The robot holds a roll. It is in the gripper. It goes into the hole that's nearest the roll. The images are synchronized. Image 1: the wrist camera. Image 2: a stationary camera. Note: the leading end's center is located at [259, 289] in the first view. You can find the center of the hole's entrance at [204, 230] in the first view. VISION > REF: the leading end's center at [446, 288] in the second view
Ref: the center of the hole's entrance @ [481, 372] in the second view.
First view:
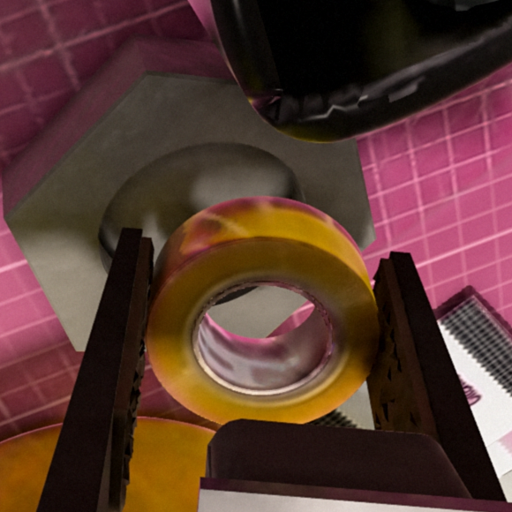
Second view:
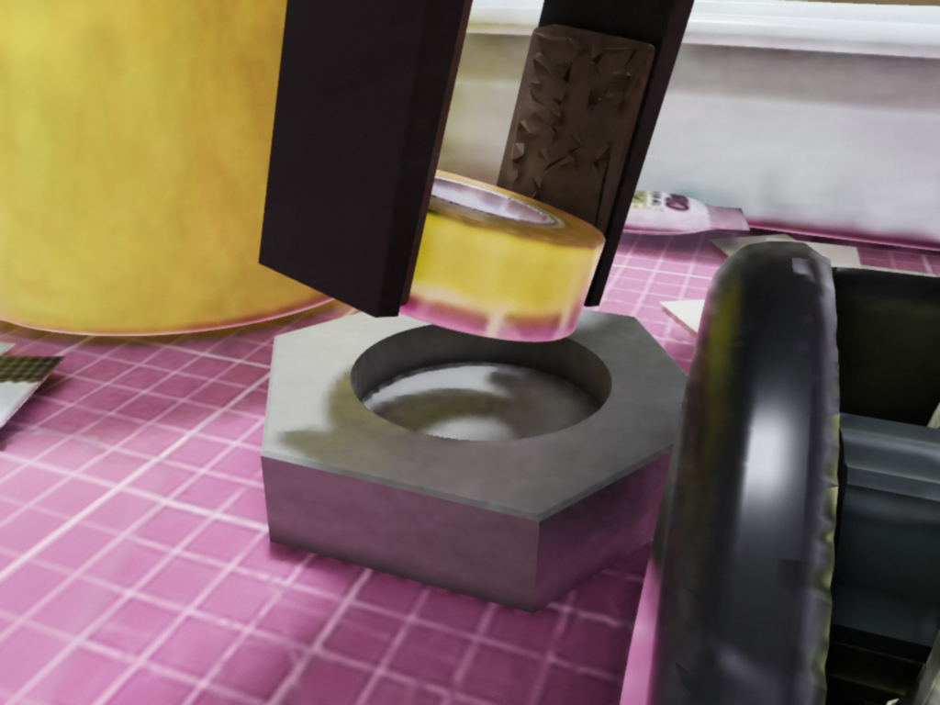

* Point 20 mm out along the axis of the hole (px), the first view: [226, 294]
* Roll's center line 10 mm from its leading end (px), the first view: [261, 320]
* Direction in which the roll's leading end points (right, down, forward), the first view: [0.01, -0.38, 0.92]
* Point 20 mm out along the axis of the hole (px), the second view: [483, 268]
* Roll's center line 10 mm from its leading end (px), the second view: [463, 231]
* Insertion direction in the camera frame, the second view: [-0.02, 0.90, 0.43]
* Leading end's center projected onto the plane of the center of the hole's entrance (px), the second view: [446, 383]
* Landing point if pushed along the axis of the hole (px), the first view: [237, 233]
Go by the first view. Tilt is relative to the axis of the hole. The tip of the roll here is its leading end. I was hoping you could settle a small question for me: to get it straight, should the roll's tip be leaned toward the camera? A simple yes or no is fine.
Yes
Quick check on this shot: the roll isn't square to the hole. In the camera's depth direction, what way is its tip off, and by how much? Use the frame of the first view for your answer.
Away from the camera, 12°
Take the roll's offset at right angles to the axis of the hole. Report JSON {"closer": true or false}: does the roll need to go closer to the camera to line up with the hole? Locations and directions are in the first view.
{"closer": true}
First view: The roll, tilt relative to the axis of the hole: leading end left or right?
Right
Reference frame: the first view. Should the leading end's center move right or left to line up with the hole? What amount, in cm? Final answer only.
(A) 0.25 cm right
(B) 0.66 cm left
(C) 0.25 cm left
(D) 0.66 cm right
B
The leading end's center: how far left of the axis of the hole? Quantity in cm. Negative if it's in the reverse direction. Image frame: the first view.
-0.66
